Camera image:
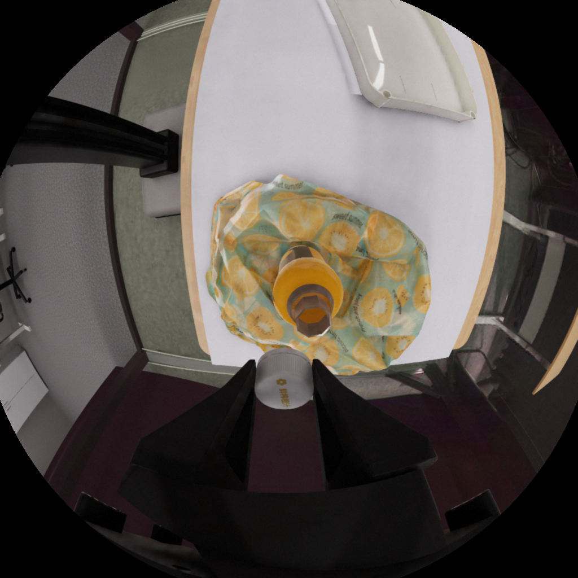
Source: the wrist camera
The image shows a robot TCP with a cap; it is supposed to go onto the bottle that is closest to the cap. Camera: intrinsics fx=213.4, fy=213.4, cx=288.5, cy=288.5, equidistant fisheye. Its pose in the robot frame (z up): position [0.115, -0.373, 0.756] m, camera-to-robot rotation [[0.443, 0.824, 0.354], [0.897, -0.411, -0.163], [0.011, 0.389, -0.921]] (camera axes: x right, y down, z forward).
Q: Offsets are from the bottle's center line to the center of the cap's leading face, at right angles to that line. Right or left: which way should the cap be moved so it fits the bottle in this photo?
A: right
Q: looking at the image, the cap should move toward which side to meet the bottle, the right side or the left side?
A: the right side
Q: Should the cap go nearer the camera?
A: Yes
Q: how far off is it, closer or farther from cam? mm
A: farther, 9.0 mm
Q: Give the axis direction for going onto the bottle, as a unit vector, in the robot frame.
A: [0.00, 0.00, -1.00]
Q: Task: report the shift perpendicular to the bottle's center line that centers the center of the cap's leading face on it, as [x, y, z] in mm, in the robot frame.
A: [-1.1, 22.6, 0.0]
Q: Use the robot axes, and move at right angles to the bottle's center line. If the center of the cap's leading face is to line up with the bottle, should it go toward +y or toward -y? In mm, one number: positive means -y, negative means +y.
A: -22.6
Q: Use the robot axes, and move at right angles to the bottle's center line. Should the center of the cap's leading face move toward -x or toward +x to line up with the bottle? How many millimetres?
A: -x, 1.1 mm
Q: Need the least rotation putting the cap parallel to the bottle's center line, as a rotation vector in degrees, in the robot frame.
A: [0, -1, 0]
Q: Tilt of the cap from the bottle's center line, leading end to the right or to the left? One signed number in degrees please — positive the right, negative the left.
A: +0.3
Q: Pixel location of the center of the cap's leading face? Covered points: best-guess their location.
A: (284, 368)
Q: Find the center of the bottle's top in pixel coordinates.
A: (314, 322)
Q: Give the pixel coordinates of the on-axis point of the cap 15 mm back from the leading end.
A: (284, 388)
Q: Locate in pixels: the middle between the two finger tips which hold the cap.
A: (284, 368)
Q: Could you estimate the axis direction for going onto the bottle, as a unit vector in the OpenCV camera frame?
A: [-0.01, -0.39, 0.92]
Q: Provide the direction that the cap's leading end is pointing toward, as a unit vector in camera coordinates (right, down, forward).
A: [-0.01, -0.40, 0.92]
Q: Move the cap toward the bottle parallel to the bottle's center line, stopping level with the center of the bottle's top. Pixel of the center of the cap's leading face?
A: (284, 335)
